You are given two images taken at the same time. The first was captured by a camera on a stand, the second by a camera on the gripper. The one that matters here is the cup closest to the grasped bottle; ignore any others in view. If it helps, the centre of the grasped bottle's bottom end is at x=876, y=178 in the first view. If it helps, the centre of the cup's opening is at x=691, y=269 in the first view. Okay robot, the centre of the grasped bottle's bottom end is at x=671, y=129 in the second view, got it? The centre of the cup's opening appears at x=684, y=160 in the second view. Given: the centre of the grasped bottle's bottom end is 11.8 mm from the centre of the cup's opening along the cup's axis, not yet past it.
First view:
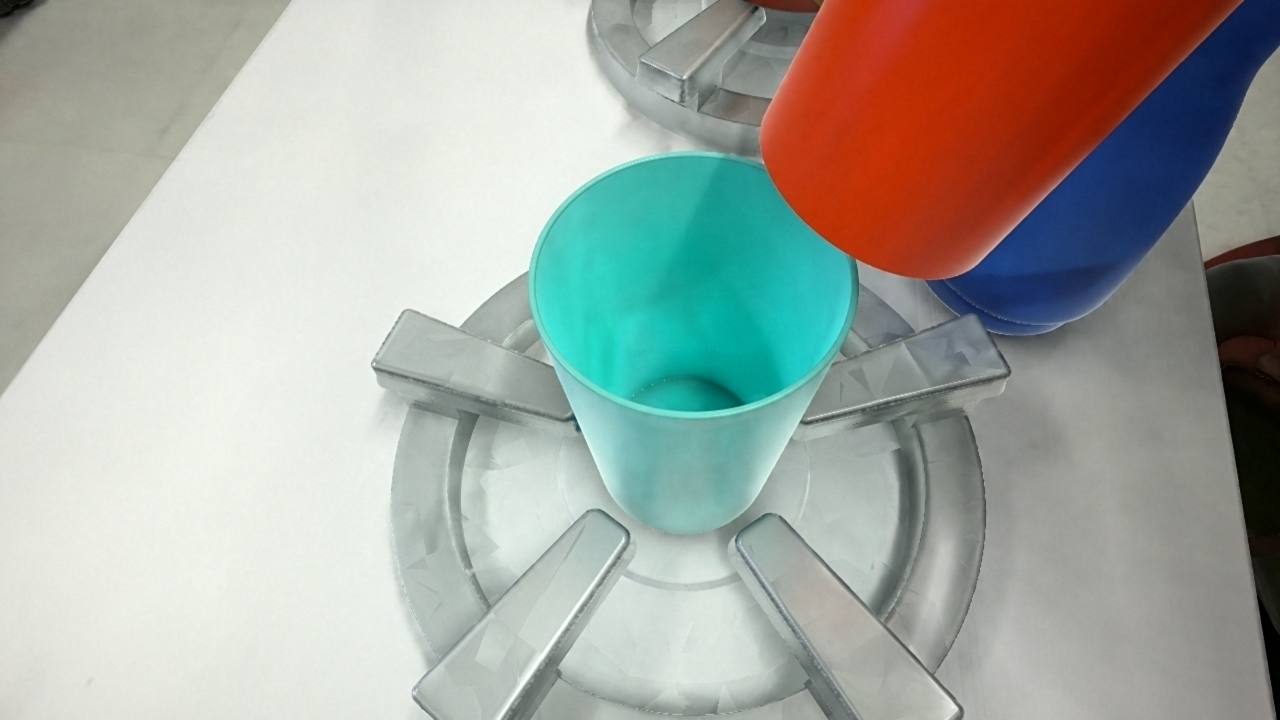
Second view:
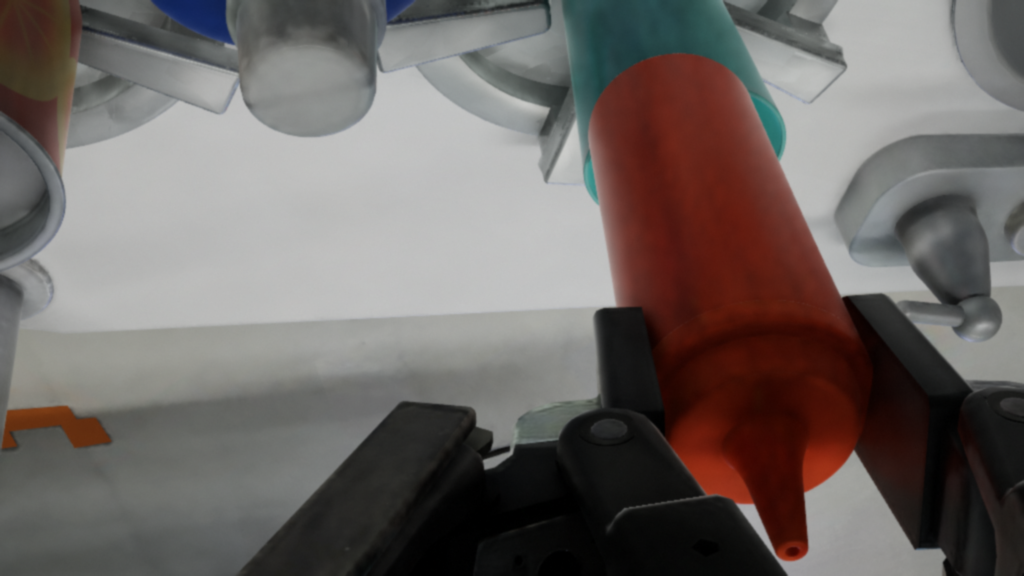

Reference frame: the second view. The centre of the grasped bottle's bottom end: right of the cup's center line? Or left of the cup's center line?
left

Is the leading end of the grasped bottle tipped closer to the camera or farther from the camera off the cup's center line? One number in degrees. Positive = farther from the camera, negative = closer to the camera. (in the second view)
19.2

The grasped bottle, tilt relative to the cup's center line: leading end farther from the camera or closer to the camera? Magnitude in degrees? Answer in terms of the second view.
farther, 19.2 degrees

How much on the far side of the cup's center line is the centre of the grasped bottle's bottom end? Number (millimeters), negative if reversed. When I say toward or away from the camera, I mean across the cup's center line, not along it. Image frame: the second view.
-25.2

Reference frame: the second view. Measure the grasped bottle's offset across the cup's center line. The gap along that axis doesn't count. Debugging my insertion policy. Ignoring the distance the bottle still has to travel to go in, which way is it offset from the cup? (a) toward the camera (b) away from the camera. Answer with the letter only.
a
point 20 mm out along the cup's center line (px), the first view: x=695, y=170
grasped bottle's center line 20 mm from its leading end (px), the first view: x=972, y=50
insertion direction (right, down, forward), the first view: [0.03, 0.50, 0.87]
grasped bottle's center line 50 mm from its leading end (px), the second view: x=714, y=269
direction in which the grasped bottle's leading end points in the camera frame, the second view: [-0.03, -0.59, 0.80]
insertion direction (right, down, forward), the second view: [-0.13, -0.81, 0.57]
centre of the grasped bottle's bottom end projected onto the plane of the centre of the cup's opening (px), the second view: x=659, y=90
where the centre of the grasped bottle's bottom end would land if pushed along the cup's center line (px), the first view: x=857, y=234
